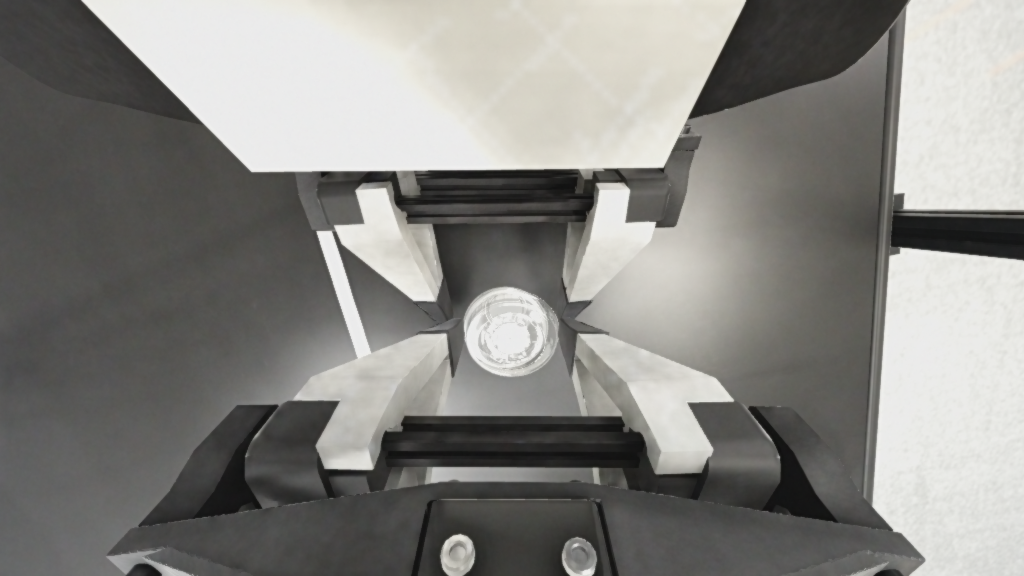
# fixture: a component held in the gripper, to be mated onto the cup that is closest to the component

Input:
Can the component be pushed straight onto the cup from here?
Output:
No. Tilt the component's back end 12 degrees to the near side, pivoting on its leading end. Move the component 3.0 mm left. Then slide it straight on.
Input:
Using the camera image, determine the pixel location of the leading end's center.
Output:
(511, 333)
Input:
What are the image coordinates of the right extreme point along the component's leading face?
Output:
(560, 333)
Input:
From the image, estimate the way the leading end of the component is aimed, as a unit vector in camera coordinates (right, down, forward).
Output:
[0.00, -0.44, 0.90]
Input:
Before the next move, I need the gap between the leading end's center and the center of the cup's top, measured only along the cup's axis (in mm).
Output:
5.7
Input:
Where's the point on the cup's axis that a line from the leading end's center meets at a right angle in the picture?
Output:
(505, 333)
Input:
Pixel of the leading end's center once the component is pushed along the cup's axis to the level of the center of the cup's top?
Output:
(511, 329)
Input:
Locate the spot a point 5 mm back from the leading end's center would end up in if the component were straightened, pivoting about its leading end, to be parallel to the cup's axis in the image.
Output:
(511, 337)
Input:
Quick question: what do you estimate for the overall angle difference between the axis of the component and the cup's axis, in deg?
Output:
12
